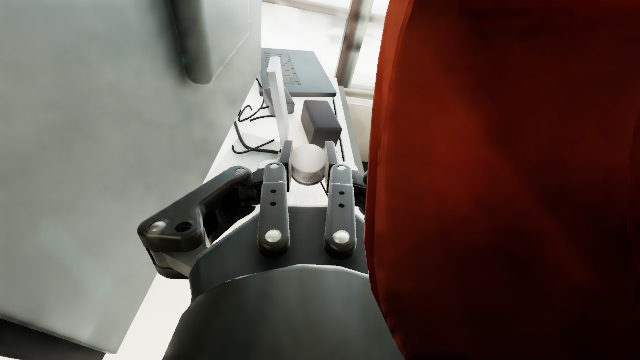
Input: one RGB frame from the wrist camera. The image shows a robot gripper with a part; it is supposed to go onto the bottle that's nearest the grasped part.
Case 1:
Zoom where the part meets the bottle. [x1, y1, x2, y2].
[260, 140, 360, 240]
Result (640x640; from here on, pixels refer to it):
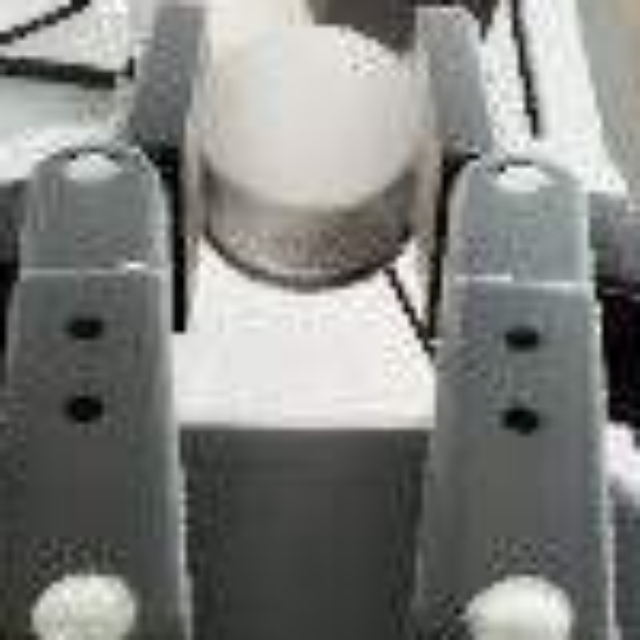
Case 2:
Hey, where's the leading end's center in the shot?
(307, 194)
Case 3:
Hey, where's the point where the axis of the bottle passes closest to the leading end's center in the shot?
(307, 196)
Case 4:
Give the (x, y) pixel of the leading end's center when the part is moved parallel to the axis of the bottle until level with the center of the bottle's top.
(270, 383)
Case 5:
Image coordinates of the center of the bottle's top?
(271, 384)
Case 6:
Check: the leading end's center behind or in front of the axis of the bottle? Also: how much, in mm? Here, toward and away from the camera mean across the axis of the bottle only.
Behind, 0.2 mm
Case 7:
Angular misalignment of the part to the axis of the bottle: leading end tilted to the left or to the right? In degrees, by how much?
Right, 5°
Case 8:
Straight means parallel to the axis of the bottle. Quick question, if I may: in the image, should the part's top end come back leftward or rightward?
It should come back 5° rightward.
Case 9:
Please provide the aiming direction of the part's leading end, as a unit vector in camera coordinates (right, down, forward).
[-0.06, 0.52, 0.85]
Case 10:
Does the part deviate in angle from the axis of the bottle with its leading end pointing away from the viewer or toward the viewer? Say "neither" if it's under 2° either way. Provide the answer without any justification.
Away
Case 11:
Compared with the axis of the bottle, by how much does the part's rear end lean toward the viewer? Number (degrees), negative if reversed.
+13
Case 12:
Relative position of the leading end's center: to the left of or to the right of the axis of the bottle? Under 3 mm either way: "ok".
ok
